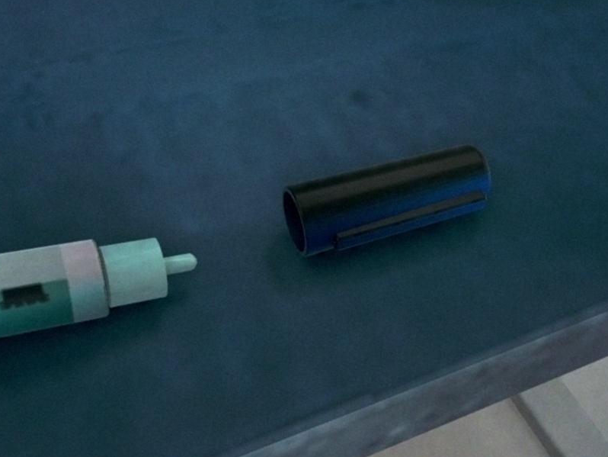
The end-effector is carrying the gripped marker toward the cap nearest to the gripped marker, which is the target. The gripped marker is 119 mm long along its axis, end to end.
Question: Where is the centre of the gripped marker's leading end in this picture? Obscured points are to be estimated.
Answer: x=196, y=260
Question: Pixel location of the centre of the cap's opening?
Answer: x=293, y=221
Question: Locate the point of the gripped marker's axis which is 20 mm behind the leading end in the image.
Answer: x=100, y=277
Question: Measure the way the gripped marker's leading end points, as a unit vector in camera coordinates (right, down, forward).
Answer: [0.91, -0.18, 0.38]
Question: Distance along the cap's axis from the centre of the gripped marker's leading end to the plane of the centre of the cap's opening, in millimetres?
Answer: 22.8 mm
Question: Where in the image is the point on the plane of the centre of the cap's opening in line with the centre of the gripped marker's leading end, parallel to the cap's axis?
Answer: x=296, y=232
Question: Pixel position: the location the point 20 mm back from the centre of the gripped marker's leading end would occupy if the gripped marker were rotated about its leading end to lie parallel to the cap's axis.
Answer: x=102, y=287
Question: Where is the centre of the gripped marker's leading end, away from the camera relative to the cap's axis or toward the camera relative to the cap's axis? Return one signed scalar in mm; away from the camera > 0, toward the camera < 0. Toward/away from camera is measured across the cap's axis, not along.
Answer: 0.2
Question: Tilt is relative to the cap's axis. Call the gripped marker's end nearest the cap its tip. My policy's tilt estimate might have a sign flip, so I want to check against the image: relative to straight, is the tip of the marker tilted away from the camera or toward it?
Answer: The tip is tilted away from the camera.
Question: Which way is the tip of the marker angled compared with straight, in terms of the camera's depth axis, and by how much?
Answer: Away from the camera, 7°
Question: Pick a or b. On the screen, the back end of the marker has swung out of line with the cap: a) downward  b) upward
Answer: b
